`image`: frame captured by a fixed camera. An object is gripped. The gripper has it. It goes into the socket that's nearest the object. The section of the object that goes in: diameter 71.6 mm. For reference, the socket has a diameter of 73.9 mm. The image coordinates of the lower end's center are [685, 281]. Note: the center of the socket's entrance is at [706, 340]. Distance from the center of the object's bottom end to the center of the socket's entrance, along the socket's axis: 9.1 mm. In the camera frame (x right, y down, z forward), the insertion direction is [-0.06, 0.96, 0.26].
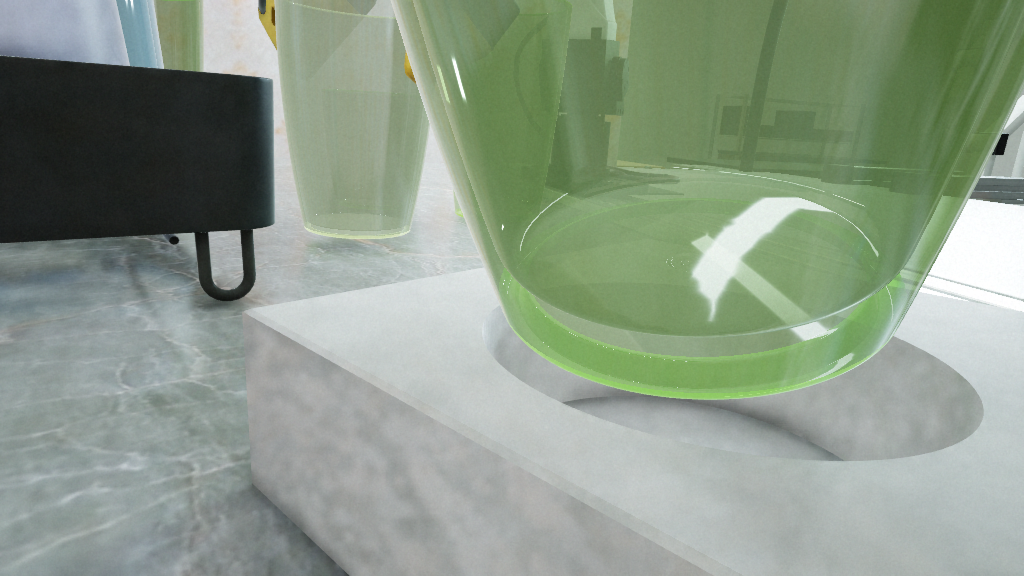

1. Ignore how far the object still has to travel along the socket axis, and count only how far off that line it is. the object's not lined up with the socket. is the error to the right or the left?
to the left
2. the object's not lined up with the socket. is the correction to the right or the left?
to the right
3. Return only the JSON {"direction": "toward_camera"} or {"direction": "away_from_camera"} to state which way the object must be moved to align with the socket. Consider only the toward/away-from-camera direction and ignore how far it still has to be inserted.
{"direction": "toward_camera"}
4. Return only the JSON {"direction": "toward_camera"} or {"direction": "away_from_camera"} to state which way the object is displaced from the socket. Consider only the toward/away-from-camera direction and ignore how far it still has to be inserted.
{"direction": "away_from_camera"}
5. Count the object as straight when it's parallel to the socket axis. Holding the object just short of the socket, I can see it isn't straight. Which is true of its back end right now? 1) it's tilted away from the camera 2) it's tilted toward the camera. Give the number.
2
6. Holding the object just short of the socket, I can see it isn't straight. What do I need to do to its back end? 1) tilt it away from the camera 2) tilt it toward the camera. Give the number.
1
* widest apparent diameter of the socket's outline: 508 px
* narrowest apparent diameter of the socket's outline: 157 px
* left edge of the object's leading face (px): [510, 273]
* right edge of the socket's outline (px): [967, 381]
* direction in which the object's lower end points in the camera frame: [0.12, 0.86, 0.49]
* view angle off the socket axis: 72 degrees
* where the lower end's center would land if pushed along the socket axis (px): [678, 333]
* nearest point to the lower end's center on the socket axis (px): [714, 287]
